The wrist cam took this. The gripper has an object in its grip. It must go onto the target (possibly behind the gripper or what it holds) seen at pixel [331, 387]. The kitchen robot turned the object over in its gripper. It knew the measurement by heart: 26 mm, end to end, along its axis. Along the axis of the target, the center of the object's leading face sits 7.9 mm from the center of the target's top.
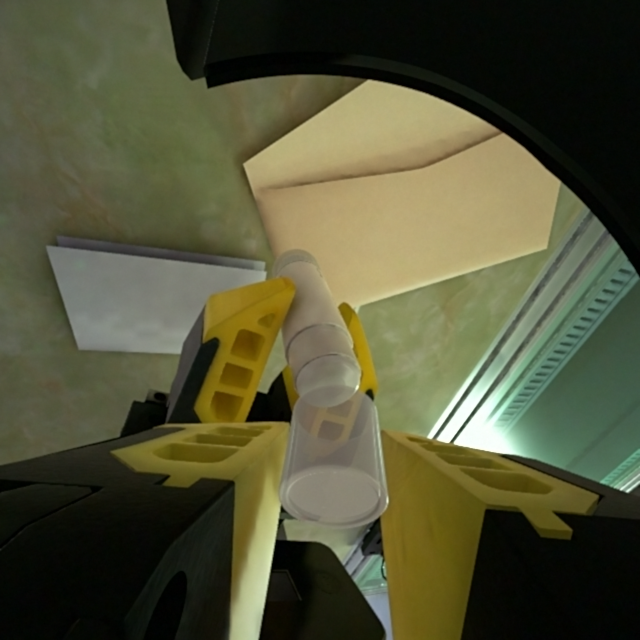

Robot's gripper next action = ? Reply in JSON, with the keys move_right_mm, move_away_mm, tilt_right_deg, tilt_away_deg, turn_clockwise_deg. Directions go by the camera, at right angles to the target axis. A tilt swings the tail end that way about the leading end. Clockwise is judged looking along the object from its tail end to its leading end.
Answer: {"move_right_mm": 1.4, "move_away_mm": -3.4, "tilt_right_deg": 15, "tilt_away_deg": 6, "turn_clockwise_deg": 0}

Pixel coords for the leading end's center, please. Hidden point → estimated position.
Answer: (335,415)

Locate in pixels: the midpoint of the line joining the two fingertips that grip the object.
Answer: (333,445)

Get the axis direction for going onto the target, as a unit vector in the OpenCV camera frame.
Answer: [-0.21, -0.54, 0.82]

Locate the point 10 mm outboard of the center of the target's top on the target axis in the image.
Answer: (338,412)

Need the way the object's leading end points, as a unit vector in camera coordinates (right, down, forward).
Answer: [0.06, -0.52, 0.85]

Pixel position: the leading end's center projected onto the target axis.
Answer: (337,406)
